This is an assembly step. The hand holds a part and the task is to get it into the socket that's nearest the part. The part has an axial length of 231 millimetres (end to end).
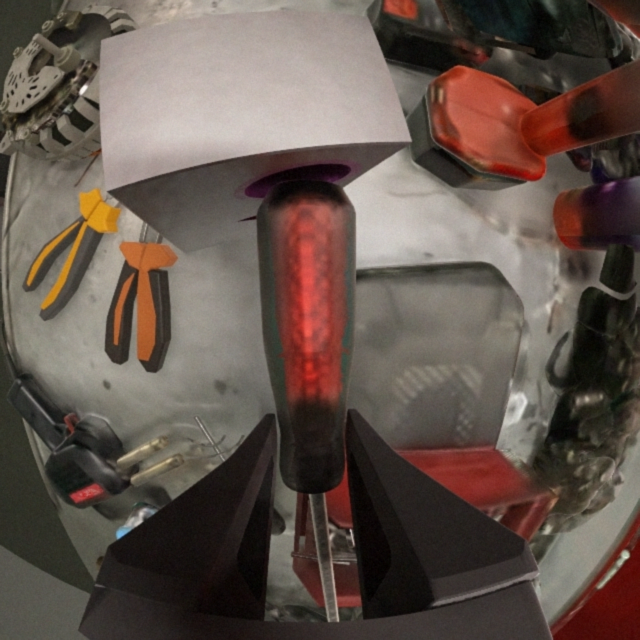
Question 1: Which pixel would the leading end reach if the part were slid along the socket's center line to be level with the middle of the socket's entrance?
(303, 180)
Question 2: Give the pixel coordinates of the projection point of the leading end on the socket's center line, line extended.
(299, 187)
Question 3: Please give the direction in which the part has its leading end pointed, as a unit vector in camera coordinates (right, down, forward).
[-0.06, -0.99, -0.13]
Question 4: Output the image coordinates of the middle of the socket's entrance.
(297, 181)
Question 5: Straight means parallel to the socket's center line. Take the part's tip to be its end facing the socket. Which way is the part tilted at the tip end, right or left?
Right
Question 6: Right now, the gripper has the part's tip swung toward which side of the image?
Right
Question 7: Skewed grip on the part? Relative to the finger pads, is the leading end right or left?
left
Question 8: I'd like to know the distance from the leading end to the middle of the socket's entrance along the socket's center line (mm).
2.0 mm
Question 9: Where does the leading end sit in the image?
(304, 186)
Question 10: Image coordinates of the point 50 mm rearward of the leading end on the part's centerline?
(314, 347)
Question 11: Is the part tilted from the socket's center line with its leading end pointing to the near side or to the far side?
far side
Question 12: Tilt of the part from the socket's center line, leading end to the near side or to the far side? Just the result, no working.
far side
